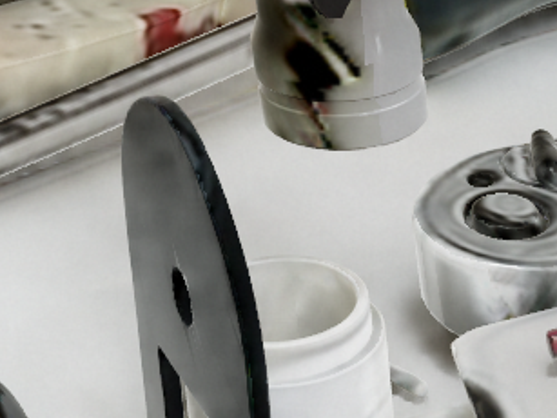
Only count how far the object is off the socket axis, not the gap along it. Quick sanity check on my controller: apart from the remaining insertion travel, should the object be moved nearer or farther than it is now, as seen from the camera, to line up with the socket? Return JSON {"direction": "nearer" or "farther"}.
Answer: {"direction": "farther"}
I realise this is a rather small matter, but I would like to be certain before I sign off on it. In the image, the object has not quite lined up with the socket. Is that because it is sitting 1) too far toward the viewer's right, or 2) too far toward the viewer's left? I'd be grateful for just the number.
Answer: 1
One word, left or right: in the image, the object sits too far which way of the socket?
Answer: right
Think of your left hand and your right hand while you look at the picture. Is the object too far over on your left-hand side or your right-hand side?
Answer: It's too far over on the right-hand side.
